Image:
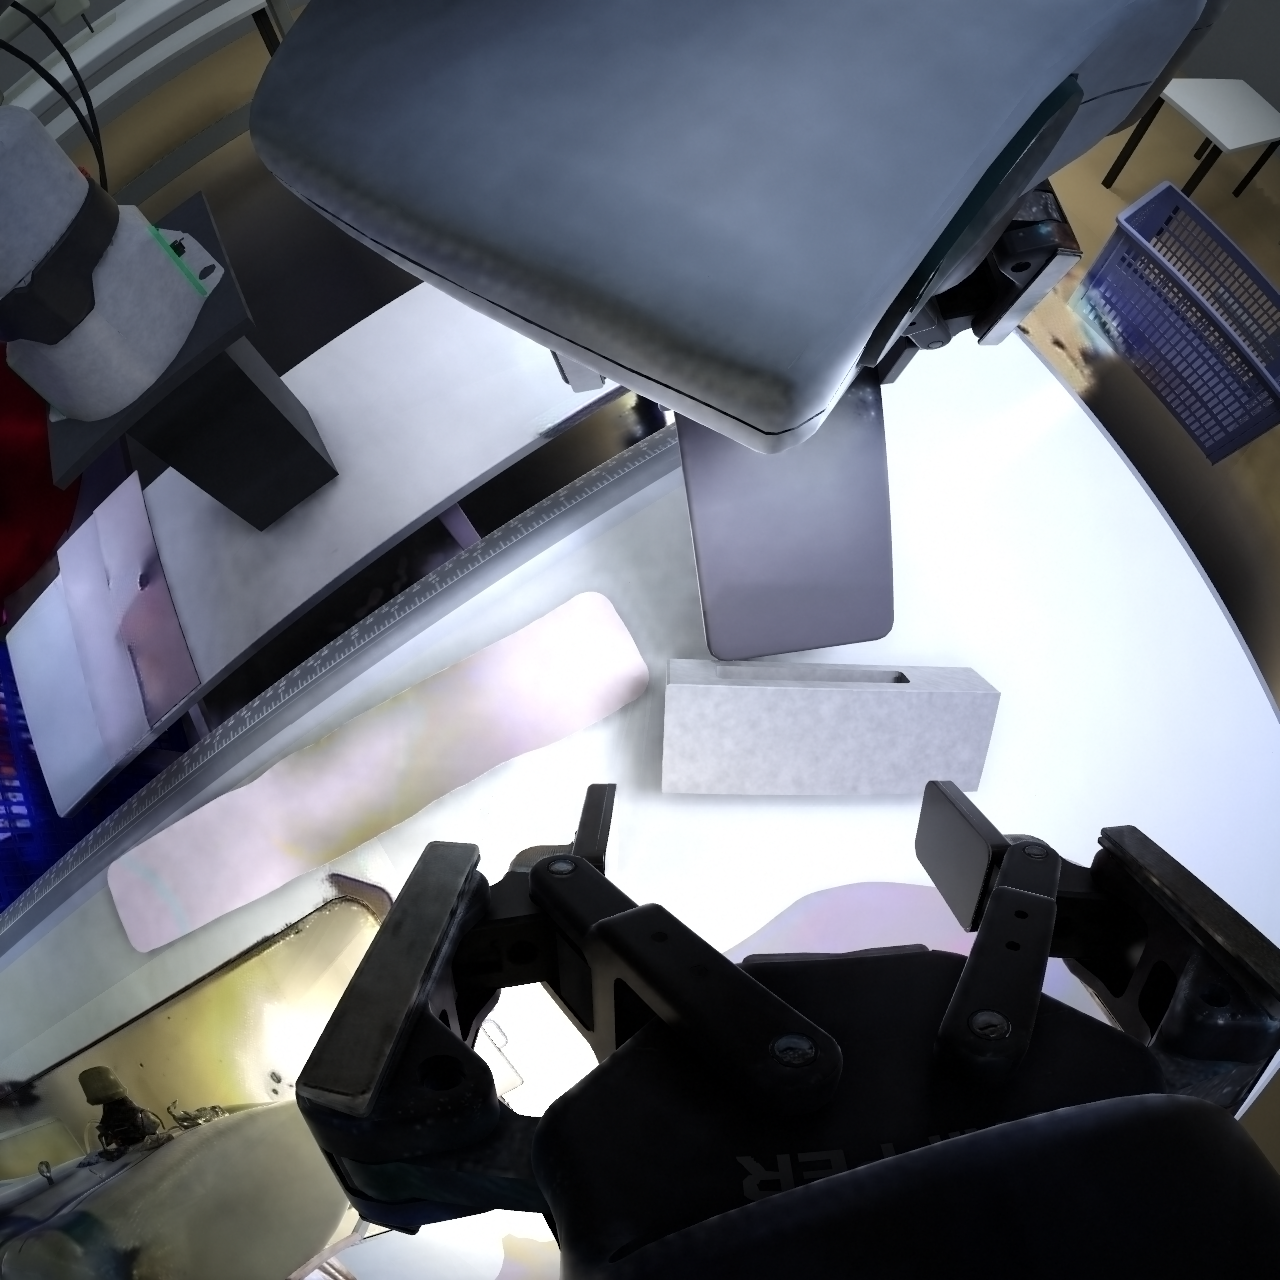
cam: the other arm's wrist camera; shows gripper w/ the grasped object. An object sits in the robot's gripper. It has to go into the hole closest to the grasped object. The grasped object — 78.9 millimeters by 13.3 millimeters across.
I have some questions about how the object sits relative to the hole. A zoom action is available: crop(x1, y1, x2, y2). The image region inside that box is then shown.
crop(670, 400, 1000, 730)
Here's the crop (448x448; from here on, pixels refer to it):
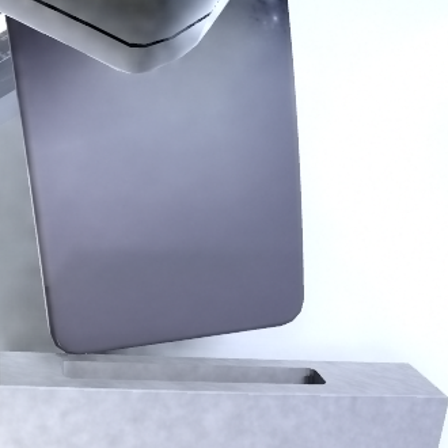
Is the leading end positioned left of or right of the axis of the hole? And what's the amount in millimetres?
left, 6.4 mm
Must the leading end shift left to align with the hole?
no
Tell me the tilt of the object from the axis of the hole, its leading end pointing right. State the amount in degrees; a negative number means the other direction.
9
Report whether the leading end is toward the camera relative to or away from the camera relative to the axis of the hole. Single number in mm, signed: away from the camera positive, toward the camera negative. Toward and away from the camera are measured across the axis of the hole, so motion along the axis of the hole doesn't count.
13.6
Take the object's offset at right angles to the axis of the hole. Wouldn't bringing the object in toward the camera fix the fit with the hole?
Yes
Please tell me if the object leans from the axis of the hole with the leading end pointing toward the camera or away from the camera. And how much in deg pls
away, 7 degrees
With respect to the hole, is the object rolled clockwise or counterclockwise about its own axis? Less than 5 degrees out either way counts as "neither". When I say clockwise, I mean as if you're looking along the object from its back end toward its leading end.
neither
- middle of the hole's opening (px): [195, 373]
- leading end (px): [178, 334]
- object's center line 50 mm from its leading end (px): [166, 175]
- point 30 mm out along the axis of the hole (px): [206, 274]
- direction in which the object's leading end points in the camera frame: [0.15, 0.92, 0.37]
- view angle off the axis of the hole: 70 degrees
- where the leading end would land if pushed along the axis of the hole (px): [176, 355]
